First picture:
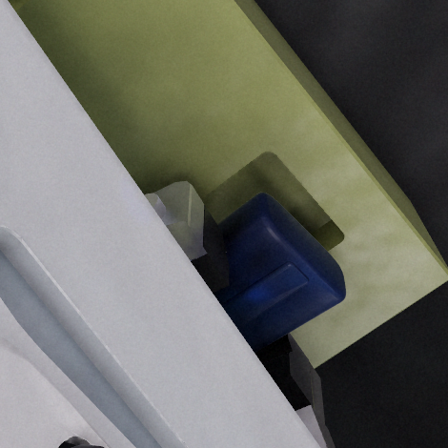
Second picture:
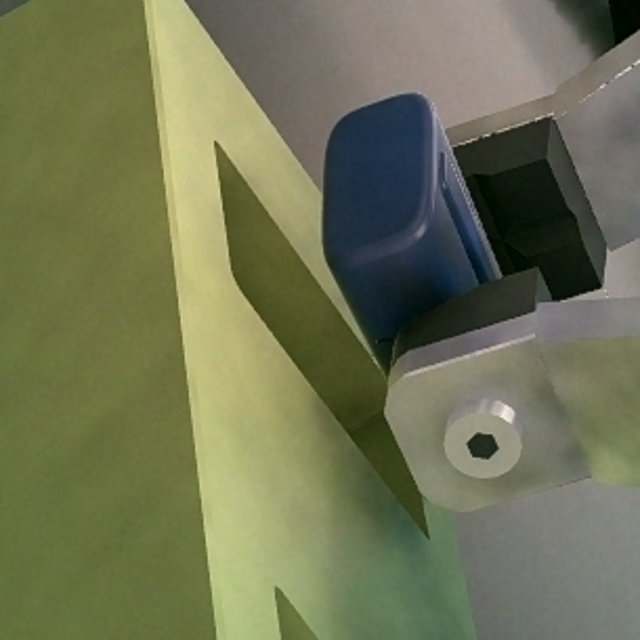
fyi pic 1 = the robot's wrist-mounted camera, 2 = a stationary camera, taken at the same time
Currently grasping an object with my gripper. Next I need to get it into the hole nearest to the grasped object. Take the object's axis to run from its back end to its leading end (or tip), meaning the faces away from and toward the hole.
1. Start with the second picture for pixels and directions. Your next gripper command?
Swing the object's back end 13° up in the image and 3° away from the camera, pivoting on its leading end. Turn it 6° clockwise, as seen from its back end. Then slide it straight in.

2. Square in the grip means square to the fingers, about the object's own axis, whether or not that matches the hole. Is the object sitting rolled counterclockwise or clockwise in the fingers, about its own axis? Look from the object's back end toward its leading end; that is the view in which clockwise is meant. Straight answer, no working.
Counterclockwise

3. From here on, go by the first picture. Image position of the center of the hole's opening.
(226,254)

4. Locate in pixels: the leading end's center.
(231,275)

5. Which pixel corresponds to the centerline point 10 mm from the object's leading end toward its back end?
(229,305)

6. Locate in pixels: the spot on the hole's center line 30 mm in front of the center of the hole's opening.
(256,349)

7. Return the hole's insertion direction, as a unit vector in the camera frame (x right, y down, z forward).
[-0.20, -0.61, 0.76]

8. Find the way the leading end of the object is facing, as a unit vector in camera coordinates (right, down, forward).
[0.03, -0.60, 0.80]

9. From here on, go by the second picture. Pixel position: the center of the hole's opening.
(322,342)

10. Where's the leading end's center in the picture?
(378,314)

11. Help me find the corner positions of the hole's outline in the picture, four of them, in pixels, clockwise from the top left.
(212,135), (403,398), (431,551), (232,279)

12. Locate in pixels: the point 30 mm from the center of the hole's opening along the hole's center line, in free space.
(562,212)

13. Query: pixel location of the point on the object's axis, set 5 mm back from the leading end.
(422,303)

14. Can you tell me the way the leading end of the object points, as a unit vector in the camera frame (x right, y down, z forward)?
[-0.94, 0.25, 0.24]

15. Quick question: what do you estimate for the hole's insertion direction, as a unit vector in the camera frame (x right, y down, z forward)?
[-0.86, 0.47, 0.19]

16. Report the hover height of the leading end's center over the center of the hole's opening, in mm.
6.9 mm

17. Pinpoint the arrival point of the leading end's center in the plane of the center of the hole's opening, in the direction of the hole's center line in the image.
(323,344)

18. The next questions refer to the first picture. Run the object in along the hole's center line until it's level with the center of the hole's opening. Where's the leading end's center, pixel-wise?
(225,254)
